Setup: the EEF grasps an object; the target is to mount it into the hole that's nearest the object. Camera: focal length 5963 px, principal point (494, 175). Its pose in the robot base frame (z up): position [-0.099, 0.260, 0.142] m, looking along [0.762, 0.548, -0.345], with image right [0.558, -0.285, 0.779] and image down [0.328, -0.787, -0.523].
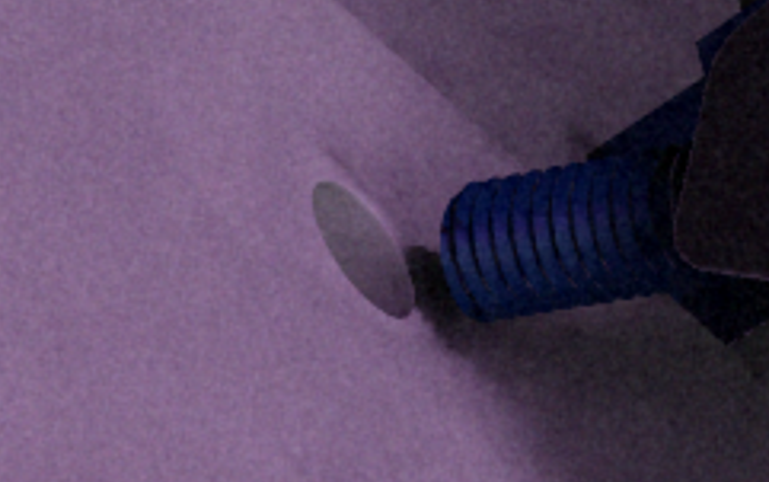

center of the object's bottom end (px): (476, 253)
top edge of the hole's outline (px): (321, 182)
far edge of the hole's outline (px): (389, 232)
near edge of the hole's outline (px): (340, 264)
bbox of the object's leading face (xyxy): [438, 183, 513, 323]
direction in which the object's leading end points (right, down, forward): [-0.85, 0.16, 0.50]
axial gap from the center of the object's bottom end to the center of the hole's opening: 4.1 mm
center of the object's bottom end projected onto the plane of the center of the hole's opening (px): (418, 291)
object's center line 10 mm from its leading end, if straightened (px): (617, 158)
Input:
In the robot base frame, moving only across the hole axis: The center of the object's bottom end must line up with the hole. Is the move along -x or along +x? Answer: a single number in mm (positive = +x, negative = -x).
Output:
-4.6
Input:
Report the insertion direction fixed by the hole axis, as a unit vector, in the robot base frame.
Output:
[0.00, 0.00, -1.00]
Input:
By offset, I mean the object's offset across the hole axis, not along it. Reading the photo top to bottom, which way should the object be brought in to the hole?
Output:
Toward the top
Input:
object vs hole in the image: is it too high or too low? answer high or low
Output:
low
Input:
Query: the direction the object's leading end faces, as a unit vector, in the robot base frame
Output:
[-0.04, 0.39, -0.92]
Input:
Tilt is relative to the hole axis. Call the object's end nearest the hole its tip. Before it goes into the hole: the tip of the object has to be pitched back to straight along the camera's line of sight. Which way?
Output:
Toward the lens
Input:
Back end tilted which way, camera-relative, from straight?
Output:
Toward the camera.
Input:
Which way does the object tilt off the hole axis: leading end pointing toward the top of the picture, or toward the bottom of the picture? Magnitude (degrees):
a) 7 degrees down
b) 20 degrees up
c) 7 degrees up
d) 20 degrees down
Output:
b
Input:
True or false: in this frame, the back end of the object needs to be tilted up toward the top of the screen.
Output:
True
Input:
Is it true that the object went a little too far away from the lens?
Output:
Yes
